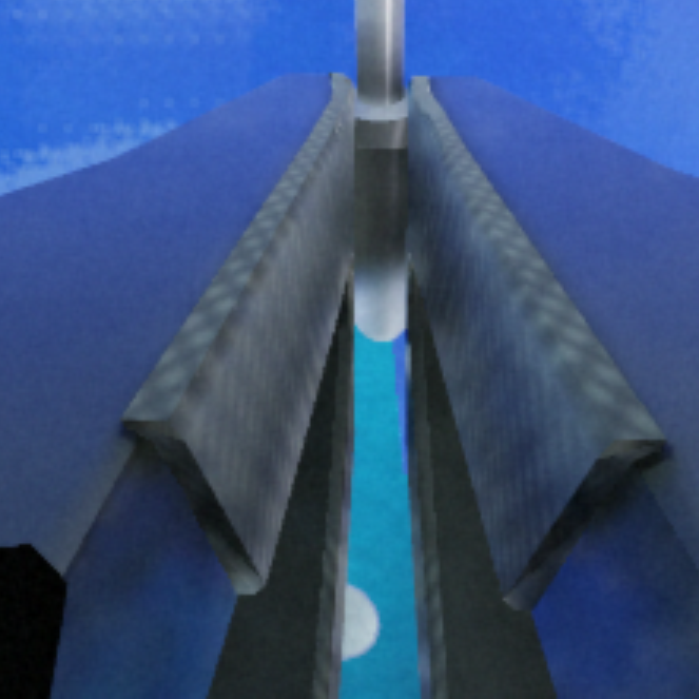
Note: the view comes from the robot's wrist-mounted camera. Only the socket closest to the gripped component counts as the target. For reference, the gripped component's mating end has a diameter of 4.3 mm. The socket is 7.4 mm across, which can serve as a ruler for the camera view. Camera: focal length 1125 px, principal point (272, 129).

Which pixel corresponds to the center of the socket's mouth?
(334, 618)
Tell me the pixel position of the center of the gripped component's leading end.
(381, 332)
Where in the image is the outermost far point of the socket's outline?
(340, 583)
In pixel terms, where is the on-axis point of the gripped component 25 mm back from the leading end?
(379, 25)
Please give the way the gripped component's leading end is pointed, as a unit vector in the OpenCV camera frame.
[0.05, 0.90, 0.44]
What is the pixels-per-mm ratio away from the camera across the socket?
9.8
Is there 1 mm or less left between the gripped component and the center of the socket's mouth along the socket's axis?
No
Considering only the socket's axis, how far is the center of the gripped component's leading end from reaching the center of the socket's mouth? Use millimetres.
28.0 mm
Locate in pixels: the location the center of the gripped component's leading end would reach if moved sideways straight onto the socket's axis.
(382, 361)
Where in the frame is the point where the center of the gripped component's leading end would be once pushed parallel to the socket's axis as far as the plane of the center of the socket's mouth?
(334, 585)
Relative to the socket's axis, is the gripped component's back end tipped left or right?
Left
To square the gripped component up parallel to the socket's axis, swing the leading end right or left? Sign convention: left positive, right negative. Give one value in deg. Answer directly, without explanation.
+8.7
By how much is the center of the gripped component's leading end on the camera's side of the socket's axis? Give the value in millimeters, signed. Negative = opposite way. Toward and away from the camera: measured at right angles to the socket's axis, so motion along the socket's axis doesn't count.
-3.4
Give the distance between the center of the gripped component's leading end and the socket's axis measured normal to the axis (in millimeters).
3.4 mm
